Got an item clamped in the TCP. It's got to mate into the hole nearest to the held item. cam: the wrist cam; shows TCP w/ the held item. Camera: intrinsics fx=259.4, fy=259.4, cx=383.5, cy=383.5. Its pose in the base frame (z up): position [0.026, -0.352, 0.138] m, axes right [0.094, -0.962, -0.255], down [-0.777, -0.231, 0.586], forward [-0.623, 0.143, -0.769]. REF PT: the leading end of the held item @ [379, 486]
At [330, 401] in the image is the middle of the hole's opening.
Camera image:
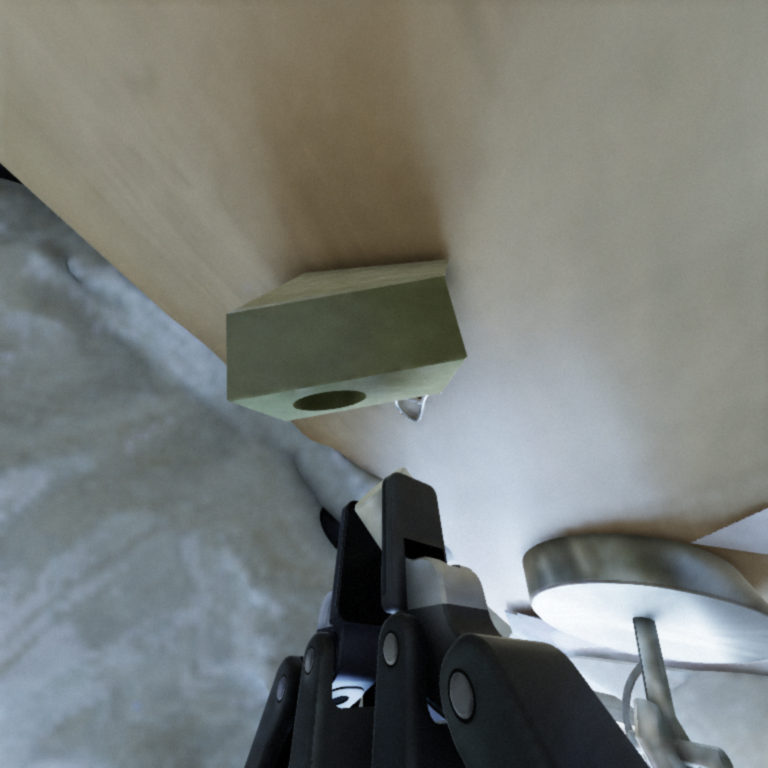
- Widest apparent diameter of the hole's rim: 74 px
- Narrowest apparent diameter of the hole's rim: 18 px
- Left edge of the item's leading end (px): [353, 507]
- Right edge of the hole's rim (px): [366, 396]
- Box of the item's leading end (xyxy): [353, 466, 404, 507]
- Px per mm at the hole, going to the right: 2.3
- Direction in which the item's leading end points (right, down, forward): [-0.60, -0.77, 0.20]
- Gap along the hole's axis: 38.3 mm
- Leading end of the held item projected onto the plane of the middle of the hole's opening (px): [364, 396]
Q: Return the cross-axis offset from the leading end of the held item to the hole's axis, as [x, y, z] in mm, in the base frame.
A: [-1.9, 13.5, 6.6]
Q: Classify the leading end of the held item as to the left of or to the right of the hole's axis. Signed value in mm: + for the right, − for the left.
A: 15.1
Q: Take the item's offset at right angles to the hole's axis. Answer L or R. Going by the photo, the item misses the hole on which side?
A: R
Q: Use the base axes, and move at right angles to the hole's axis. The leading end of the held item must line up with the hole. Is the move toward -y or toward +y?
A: +y
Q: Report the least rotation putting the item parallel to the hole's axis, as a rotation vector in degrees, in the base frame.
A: [-22, 3, -15]
